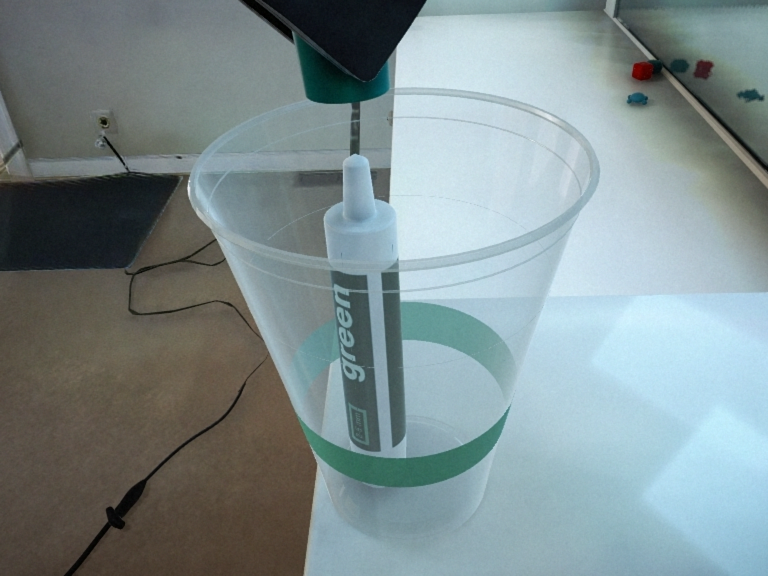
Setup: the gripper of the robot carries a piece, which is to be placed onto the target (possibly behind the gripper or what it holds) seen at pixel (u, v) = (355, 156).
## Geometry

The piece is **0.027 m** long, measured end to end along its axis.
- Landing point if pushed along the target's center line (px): x=354, y=171
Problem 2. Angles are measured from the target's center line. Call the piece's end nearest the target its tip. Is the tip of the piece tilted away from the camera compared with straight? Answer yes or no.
no
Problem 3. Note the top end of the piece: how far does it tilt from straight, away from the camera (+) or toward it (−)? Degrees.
3°
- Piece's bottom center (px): x=347, y=93
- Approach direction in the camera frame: [0.05, 0.82, 0.58]
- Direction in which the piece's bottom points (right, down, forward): [0.11, 0.84, 0.53]
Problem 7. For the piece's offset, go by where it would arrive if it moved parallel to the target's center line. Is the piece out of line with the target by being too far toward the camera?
Yes
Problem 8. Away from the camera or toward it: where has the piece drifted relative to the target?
Toward it
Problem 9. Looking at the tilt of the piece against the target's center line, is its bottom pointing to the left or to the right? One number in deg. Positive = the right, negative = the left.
3
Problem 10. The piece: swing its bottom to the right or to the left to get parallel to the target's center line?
Left
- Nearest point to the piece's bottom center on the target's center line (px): x=349, y=80
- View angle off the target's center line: 66 degrees
